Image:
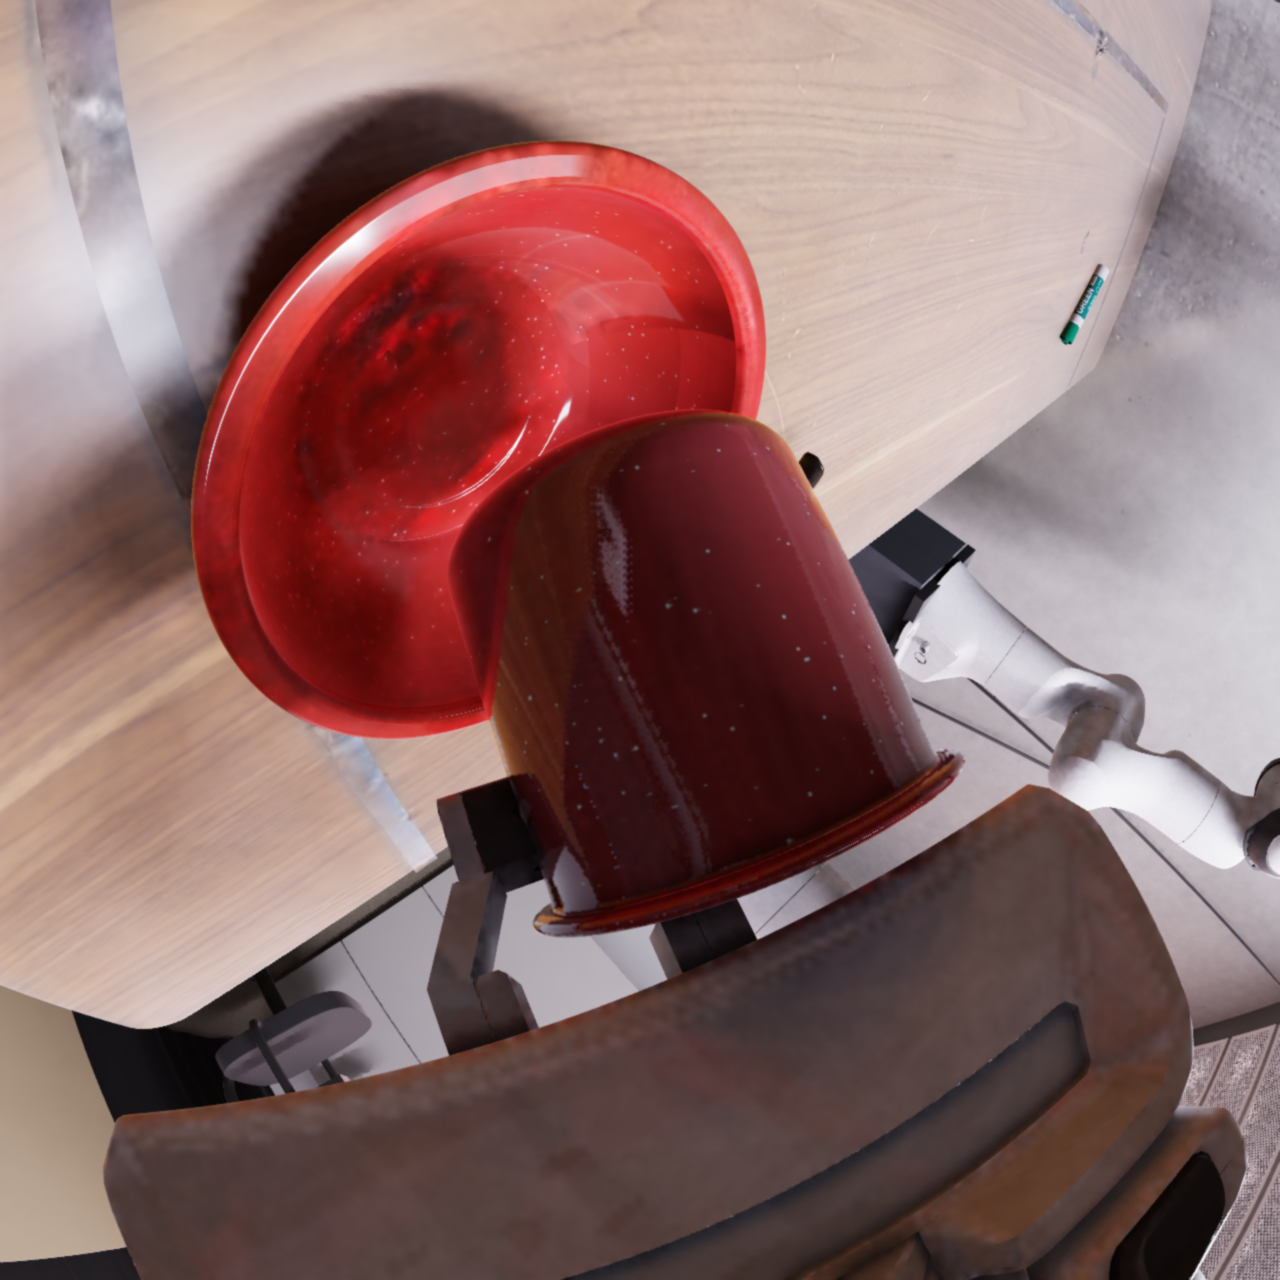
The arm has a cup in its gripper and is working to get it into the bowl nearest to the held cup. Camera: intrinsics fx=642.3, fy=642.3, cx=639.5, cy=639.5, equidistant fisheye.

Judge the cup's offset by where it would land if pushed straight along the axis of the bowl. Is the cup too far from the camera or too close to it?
Too far from the camera, by 2.2 mm.
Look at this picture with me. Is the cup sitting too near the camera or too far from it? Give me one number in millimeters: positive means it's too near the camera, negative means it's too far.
-2.2 mm
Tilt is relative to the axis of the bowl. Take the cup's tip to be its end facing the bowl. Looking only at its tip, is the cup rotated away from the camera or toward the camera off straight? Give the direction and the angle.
Toward the camera, 9°
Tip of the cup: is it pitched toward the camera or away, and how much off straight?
Toward, 9°
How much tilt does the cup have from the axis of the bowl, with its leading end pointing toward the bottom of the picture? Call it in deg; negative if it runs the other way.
-26
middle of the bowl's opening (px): (543, 493)
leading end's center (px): (615, 509)
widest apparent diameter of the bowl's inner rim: 601 px
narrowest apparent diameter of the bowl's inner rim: 428 px
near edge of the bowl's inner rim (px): (311, 323)
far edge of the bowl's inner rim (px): (659, 582)
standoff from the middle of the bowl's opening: 18.1 mm
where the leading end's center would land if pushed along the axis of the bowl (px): (568, 472)
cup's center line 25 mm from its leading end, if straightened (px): (692, 570)
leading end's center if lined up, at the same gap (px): (589, 532)
